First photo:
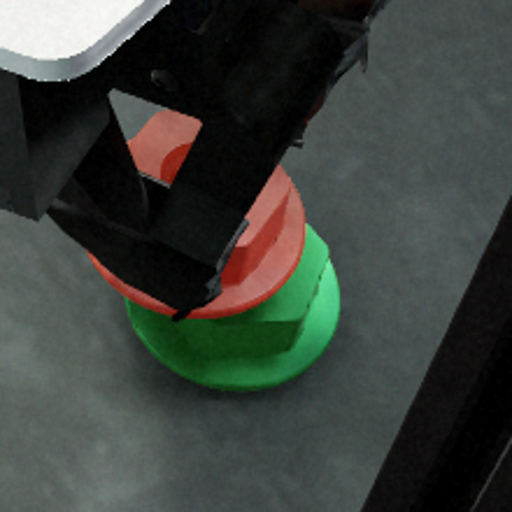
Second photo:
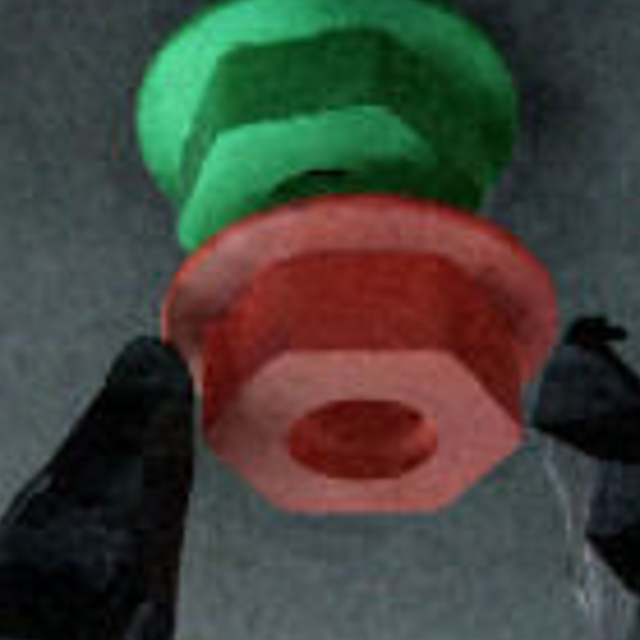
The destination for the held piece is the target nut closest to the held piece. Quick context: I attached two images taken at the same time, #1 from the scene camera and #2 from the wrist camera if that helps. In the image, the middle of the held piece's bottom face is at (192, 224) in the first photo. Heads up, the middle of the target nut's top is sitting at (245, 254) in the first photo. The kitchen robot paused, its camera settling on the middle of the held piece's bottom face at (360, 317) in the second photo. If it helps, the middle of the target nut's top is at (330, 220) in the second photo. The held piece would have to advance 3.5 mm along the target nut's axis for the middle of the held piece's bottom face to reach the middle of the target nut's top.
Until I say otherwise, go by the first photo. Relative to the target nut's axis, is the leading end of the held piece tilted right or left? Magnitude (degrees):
Right, 3 degrees
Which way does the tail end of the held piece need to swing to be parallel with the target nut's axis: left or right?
Right
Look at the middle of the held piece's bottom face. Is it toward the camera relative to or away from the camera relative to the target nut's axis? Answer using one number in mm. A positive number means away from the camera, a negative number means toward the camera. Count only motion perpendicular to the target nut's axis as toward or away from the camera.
0.1
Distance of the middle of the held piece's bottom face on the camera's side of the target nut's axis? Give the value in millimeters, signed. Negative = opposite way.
-0.1
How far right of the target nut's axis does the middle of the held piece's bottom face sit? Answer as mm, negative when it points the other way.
-9.0
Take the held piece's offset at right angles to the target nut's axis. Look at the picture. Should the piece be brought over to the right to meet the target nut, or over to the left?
right
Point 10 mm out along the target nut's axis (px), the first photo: (256, 219)
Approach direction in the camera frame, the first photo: [-0.20, 0.56, 0.81]
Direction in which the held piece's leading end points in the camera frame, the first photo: [-0.16, 0.59, 0.79]
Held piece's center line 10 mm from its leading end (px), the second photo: (362, 412)
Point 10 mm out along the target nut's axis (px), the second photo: (332, 310)
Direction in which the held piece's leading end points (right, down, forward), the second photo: [-0.01, -0.75, 0.66]
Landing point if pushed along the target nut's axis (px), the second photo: (358, 287)
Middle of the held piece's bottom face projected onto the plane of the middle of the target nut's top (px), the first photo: (189, 236)
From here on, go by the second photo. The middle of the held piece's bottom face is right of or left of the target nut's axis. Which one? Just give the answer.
Right
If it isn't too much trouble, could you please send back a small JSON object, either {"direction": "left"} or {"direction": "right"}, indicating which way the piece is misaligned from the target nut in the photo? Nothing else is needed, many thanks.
{"direction": "right"}
